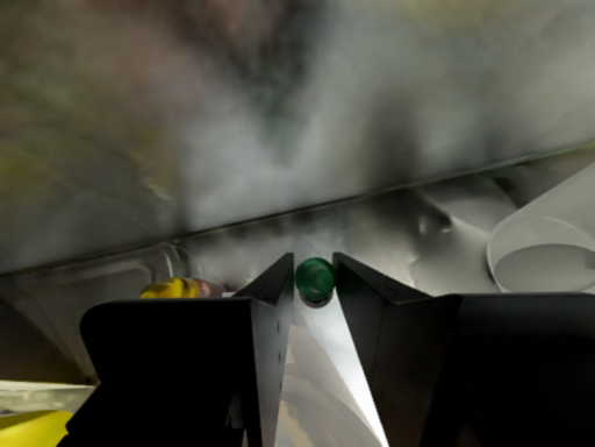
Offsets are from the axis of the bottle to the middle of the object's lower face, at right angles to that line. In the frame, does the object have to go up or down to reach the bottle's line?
It has to go down in the frame.
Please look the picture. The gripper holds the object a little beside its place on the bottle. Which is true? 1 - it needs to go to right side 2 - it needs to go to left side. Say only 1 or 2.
1
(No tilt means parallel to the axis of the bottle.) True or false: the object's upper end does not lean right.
false
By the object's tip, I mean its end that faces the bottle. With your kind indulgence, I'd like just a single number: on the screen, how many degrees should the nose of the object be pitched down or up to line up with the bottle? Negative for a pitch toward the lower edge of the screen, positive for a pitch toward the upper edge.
-6.8°
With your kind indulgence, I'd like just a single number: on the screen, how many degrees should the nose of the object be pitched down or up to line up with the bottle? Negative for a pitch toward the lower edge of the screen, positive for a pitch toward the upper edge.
-6.8°
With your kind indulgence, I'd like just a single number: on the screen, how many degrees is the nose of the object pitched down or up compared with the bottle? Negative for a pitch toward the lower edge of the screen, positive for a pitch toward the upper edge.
+6.8°
